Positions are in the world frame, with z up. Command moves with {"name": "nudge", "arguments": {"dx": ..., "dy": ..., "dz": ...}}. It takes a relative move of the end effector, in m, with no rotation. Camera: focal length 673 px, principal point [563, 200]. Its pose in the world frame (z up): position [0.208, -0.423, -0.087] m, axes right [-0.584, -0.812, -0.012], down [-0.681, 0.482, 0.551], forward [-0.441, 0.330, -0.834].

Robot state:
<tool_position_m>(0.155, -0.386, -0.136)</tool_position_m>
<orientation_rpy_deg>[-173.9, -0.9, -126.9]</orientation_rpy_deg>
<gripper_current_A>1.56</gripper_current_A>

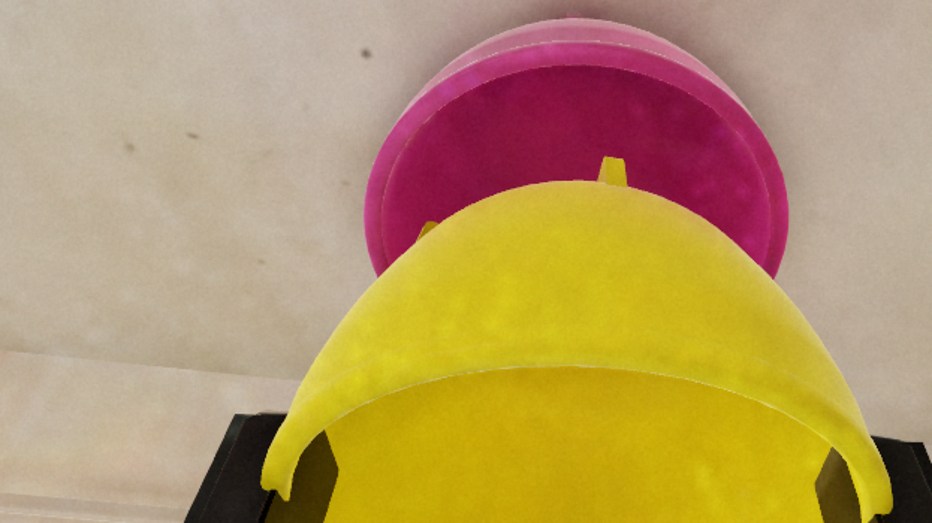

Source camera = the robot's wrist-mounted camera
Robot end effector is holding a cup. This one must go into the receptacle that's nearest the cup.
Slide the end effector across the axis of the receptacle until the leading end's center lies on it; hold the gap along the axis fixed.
{"name": "nudge", "arguments": {"dx": 0.003, "dy": -0.001, "dz": 0.000}}
